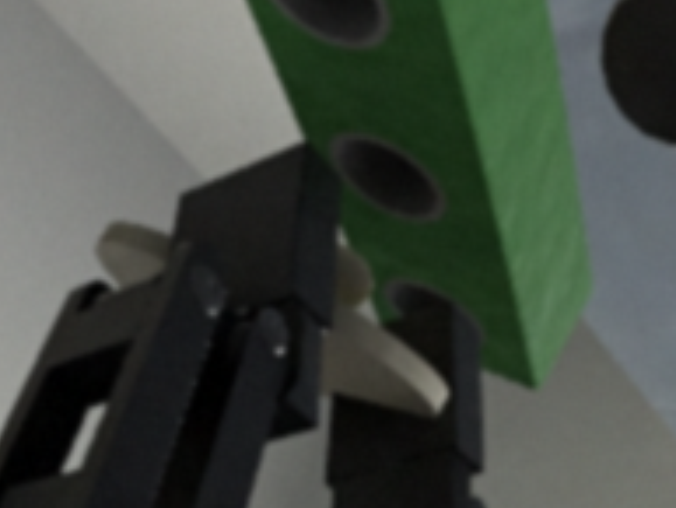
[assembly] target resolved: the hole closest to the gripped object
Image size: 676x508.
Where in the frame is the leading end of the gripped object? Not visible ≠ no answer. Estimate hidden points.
(339, 248)
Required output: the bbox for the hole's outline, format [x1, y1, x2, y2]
[337, 139, 437, 216]
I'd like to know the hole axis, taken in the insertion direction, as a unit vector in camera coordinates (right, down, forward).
[0.54, -0.72, 0.43]
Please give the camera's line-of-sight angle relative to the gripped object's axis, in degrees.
70.9°
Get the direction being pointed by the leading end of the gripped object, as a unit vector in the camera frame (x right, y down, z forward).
[0.49, -0.79, 0.37]
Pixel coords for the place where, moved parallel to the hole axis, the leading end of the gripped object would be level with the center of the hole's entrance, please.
(386, 177)
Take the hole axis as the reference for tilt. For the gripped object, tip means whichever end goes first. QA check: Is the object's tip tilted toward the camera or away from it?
The tip is tilted 4.2° toward the camera.
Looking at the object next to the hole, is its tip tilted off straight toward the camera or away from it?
Its tip is tilted off toward the camera.
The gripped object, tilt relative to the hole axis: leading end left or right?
Left
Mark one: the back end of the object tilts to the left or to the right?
right
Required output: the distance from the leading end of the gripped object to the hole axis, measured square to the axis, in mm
0 mm
